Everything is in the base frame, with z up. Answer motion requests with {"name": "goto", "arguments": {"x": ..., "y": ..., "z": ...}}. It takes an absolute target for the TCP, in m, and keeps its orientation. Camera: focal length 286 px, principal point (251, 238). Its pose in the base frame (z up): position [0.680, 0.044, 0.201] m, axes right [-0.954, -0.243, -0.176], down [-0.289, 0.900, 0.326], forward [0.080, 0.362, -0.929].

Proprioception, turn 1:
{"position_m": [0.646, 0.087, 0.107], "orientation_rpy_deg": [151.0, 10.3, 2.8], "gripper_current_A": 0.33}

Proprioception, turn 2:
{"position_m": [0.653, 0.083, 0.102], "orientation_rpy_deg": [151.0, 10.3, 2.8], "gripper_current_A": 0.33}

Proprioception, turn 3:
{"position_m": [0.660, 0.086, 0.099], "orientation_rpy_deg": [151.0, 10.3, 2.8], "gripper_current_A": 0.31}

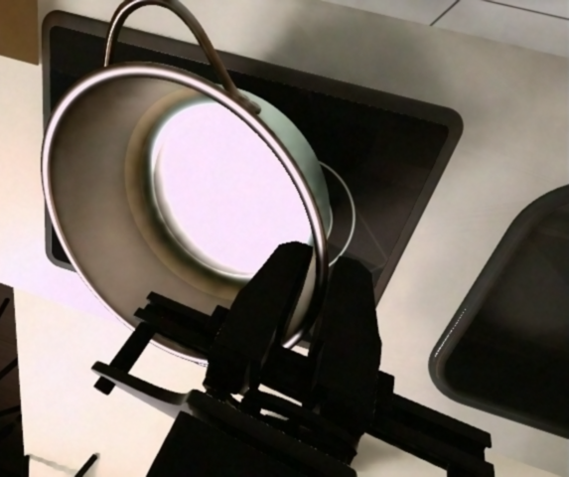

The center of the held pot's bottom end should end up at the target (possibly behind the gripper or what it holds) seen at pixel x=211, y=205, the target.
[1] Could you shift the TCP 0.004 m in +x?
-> {"name": "goto", "arguments": {"x": 0.664, "y": 0.086, "z": 0.099}}
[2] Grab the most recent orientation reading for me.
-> [151.0, 10.3, 2.8]
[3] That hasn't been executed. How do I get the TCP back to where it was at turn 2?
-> {"name": "goto", "arguments": {"x": 0.653, "y": 0.083, "z": 0.102}}
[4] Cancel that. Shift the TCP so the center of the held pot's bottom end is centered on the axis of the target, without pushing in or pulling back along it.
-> {"name": "goto", "arguments": {"x": 0.681, "y": 0.107, "z": 0.099}}
